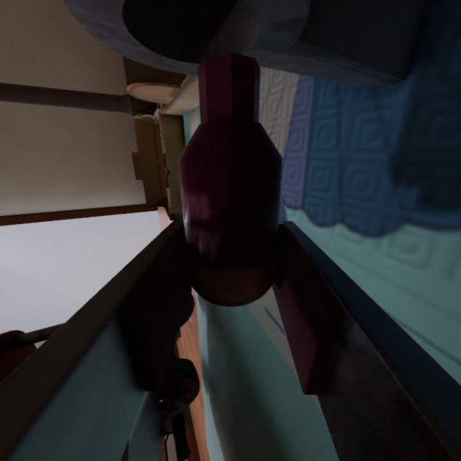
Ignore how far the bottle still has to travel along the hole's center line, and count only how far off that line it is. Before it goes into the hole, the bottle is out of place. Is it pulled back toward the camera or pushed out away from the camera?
Pulled back

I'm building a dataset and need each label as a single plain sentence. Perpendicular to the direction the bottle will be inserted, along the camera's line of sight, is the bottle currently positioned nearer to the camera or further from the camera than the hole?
It is positioned nearer to the camera.

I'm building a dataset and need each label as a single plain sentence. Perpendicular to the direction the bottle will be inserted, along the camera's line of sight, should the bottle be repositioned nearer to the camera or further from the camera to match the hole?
It should be repositioned further from the camera.

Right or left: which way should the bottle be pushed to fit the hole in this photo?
It should be pushed to the left.

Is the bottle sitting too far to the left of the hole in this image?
No

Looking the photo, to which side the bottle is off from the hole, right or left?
Right
